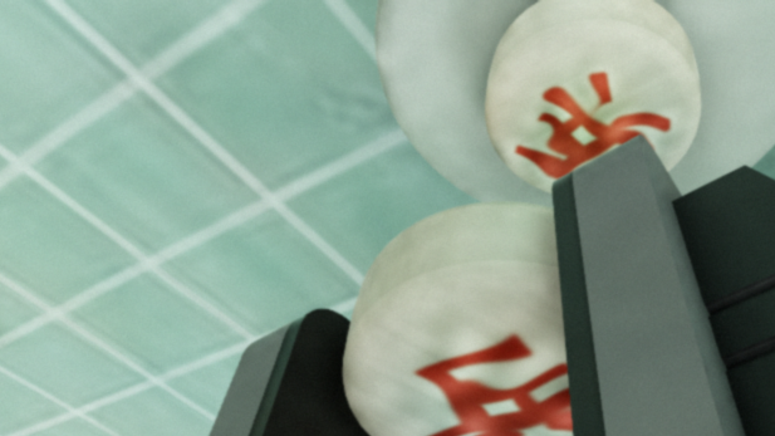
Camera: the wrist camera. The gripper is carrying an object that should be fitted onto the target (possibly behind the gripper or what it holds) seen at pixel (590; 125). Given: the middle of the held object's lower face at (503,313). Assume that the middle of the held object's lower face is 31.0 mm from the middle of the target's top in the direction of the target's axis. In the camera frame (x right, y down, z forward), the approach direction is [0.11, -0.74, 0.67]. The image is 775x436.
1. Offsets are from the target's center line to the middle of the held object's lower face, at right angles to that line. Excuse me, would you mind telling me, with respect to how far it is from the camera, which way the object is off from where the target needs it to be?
Too near the camera

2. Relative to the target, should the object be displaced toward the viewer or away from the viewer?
Away from the viewer

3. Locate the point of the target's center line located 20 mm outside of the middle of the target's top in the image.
(588,248)

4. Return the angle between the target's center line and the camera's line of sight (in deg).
36°

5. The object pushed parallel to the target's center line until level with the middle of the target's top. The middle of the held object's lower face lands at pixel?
(527,104)

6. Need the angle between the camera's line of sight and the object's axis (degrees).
42°

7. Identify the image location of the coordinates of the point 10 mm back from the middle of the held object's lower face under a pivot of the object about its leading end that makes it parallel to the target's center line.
(492,412)

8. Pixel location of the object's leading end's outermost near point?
(503,192)

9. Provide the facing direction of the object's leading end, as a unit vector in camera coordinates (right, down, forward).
[0.04, -0.63, 0.78]

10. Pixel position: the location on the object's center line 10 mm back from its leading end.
(501,401)

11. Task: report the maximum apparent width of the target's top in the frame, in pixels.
216 px

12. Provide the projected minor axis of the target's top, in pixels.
176 px

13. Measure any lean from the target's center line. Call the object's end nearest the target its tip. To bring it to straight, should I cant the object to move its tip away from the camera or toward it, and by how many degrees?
Tip toward the camera, 9°

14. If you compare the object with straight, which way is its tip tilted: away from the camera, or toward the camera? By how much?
Away from the camera, 9 degrees

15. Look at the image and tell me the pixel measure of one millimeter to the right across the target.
8.7

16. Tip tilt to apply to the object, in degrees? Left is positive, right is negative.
-4°
